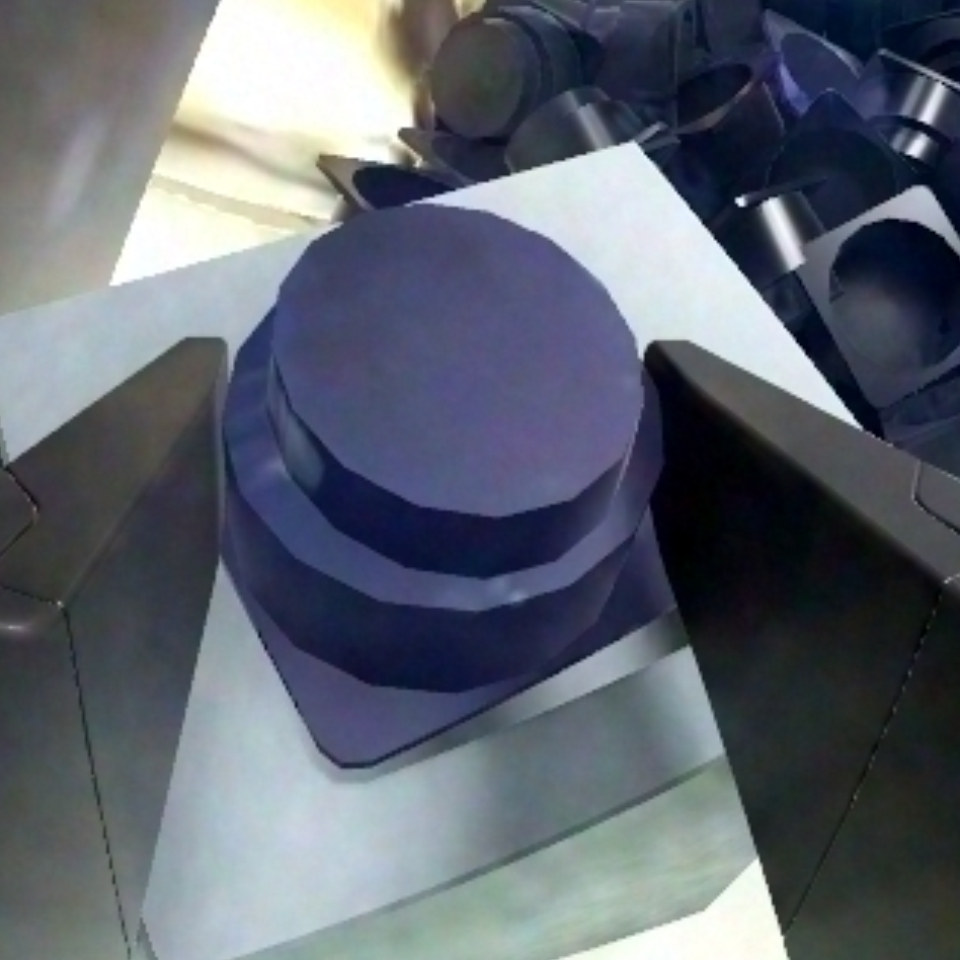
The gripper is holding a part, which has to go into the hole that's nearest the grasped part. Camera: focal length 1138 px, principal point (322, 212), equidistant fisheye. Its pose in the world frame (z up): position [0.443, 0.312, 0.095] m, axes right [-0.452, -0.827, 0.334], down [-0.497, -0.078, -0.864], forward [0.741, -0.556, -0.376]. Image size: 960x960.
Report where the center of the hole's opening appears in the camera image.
(456, 508)
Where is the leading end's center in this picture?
(428, 516)
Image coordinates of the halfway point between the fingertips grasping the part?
(425, 391)
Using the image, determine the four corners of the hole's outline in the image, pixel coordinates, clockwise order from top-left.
(170, 400), (549, 284), (762, 609), (324, 797)
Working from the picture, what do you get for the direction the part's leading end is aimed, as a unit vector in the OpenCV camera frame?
[-0.01, 0.71, 0.70]
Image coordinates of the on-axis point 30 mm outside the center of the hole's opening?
(489, 330)
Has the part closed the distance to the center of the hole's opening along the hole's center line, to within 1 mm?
Yes
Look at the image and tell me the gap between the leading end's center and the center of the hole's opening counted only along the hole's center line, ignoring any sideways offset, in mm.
0.9
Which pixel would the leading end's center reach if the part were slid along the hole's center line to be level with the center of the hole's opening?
(427, 521)
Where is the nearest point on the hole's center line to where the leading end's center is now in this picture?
(457, 504)
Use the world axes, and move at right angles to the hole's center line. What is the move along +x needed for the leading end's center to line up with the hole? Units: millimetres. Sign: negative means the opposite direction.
-0.1
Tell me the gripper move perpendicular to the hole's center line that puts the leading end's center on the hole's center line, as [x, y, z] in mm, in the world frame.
[-0.1, -3.1, 1.6]
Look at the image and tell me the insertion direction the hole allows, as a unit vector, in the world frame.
[0.18, -0.45, -0.88]
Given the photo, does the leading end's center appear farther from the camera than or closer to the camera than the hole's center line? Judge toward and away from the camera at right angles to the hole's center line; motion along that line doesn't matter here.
Closer
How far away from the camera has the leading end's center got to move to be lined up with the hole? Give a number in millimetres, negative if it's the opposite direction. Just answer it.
2.1
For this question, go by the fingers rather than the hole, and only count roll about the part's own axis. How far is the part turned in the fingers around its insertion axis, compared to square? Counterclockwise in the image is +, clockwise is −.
27°
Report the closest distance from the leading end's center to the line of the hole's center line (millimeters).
3.5
